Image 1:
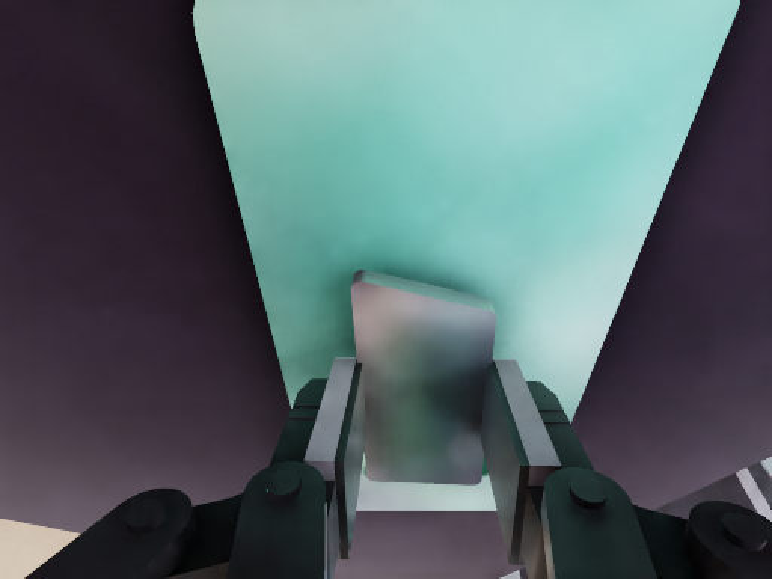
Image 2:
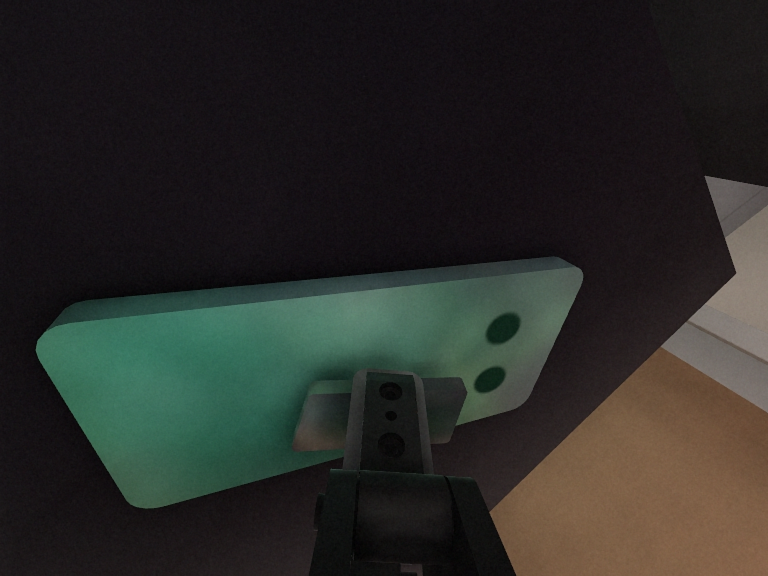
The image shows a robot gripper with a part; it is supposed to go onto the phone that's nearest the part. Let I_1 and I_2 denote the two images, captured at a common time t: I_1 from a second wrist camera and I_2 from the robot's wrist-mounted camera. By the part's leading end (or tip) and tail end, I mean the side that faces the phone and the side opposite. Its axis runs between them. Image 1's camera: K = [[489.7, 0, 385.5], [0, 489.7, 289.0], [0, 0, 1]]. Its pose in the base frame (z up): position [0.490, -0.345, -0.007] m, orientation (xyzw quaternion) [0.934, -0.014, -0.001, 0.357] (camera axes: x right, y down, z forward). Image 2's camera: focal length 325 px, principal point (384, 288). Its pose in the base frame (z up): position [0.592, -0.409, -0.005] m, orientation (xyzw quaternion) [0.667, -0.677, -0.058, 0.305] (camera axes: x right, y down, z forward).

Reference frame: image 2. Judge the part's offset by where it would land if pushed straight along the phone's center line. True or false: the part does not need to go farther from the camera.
True

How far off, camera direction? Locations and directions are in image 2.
3 mm too far from the camera.

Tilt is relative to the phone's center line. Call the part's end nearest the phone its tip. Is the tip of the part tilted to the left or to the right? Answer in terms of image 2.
The tip is tilted to the right.
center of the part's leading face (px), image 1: (423, 380)
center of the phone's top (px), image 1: (437, 362)
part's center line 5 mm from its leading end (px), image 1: (423, 394)
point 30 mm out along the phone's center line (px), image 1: (449, 472)
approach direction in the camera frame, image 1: [-0.01, -0.67, 0.74]
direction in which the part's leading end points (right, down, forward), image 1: [0.03, -0.47, 0.88]
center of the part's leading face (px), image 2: (375, 408)
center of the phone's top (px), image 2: (377, 382)
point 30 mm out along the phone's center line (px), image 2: (409, 453)
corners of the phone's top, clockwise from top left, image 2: (21, 327), (590, 265), (530, 405), (131, 517)
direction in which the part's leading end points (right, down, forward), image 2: [-0.10, -0.52, 0.85]
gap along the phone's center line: 8 mm
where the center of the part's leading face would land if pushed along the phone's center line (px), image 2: (369, 391)
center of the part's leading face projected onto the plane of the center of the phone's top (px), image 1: (420, 354)

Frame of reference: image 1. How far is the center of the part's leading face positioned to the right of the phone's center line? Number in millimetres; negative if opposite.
-4

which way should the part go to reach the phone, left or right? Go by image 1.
right
